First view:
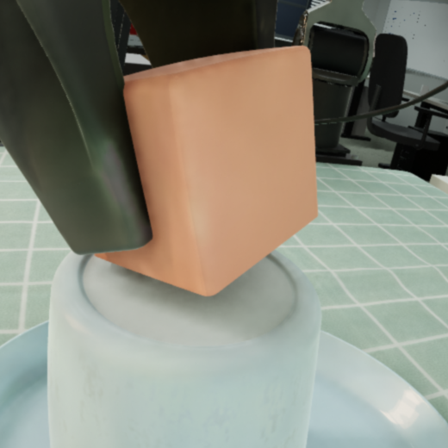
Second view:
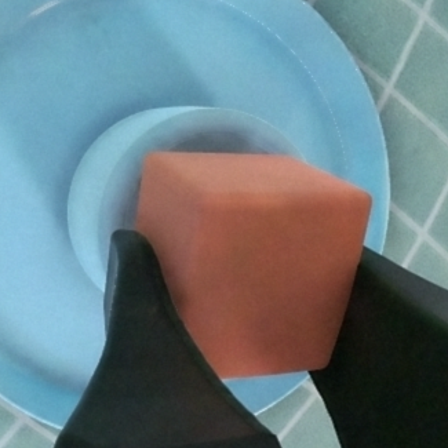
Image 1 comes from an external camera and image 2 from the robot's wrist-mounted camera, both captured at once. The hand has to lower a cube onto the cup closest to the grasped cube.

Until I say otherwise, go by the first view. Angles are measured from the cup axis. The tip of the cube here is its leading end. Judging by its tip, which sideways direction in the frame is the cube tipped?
Right

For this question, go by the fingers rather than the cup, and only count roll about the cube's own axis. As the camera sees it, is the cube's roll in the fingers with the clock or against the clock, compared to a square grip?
with the clock

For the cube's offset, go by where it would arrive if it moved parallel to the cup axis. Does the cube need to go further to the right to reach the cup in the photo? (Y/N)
N

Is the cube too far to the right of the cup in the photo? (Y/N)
Y

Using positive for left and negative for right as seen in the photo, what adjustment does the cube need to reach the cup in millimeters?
+2 mm

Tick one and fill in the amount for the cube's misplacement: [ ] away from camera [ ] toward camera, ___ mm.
Away from camera, 3 mm

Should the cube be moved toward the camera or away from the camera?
toward the camera
